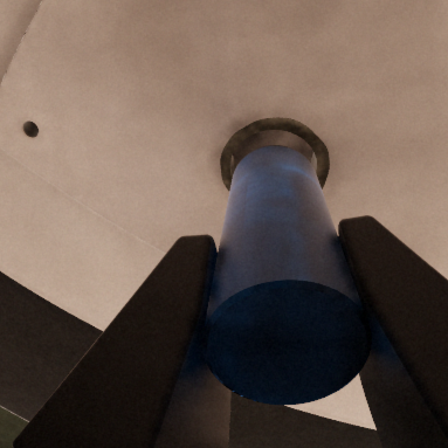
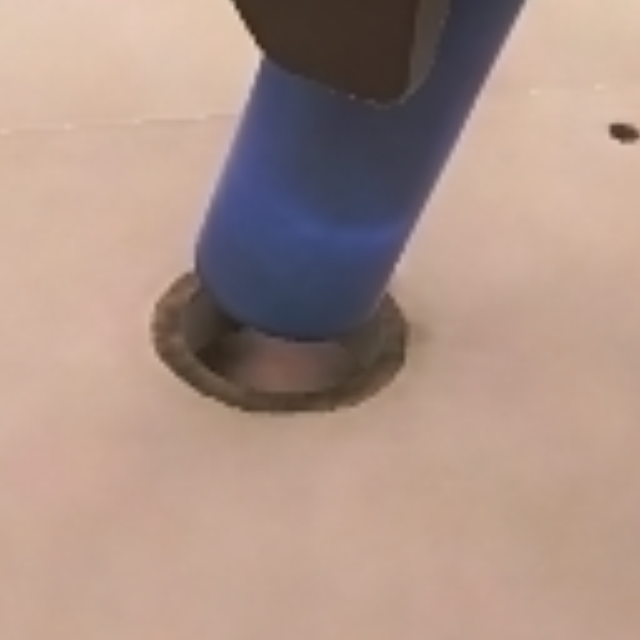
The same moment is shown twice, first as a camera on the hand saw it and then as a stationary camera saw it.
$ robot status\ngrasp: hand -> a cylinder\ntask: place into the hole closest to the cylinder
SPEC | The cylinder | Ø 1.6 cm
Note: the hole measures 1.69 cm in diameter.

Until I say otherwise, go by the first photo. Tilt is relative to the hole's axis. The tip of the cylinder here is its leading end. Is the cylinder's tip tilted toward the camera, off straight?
No.
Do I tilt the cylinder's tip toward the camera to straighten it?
Yes.
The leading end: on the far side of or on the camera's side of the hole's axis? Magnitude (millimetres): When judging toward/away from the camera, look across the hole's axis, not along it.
far side, 0.1 mm
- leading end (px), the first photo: [274, 185]
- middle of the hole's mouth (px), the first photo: [273, 168]
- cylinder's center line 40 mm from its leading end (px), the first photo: [283, 302]
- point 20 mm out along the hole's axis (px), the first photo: [276, 231]
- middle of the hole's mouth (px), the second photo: [283, 325]
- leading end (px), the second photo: [287, 272]
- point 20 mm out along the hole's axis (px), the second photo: [303, 139]
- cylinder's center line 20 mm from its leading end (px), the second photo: [358, 106]
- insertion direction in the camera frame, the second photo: [-0.23, 0.78, 0.59]
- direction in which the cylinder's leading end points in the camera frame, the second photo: [-0.43, 0.65, 0.62]
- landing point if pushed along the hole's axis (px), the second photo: [282, 325]
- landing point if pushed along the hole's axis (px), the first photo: [274, 168]
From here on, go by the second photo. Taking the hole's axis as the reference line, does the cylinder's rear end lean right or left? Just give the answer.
right
